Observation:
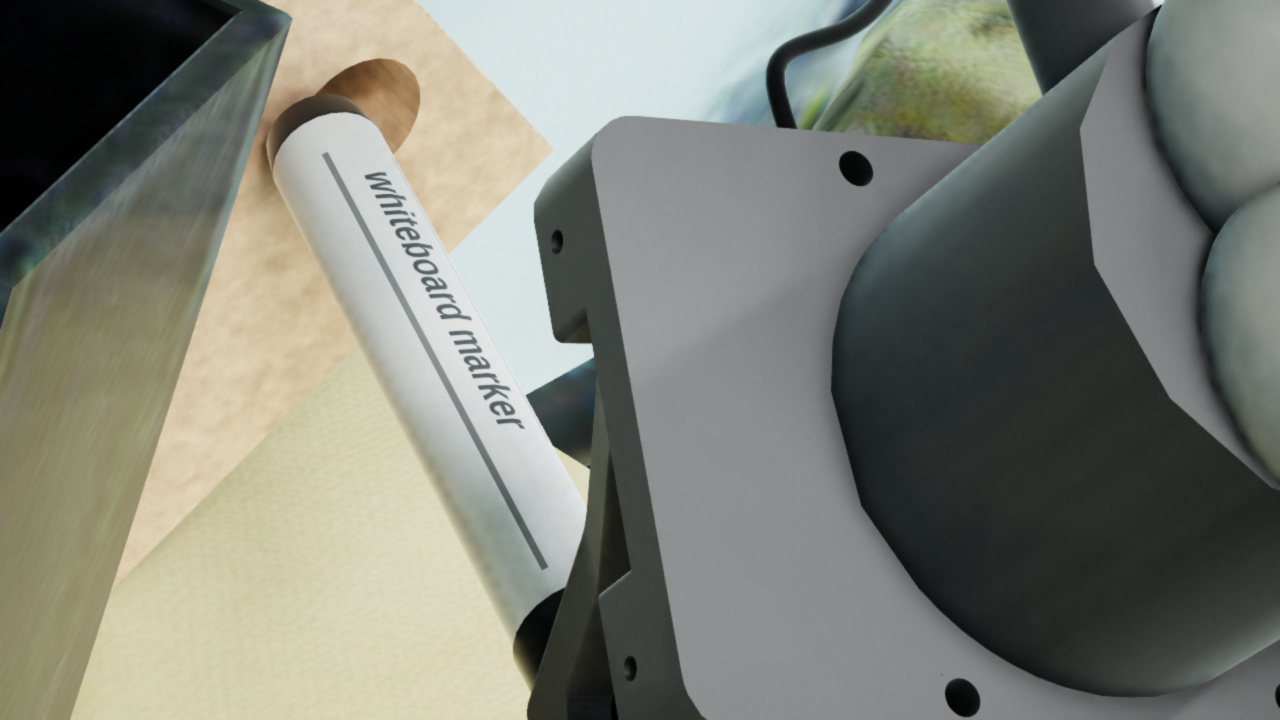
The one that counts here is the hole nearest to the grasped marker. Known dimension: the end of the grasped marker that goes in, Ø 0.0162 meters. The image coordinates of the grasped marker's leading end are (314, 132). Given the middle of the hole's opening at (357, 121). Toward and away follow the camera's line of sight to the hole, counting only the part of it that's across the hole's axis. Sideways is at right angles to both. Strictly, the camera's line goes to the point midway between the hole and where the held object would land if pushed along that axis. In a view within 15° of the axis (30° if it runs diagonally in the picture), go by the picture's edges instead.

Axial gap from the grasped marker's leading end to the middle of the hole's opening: 3.0 mm

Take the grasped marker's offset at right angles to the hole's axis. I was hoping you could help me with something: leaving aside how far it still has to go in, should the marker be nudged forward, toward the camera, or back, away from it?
back

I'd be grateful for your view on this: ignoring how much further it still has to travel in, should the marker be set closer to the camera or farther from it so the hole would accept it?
farther
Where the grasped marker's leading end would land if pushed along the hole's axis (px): (302, 120)

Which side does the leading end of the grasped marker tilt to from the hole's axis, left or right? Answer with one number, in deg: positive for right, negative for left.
11
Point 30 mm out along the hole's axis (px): (474, 238)
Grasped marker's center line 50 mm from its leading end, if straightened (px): (513, 335)
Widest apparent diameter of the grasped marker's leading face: 106 px
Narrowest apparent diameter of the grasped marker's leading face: 79 px

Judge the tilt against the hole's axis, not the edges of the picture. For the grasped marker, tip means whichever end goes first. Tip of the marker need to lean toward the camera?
Yes
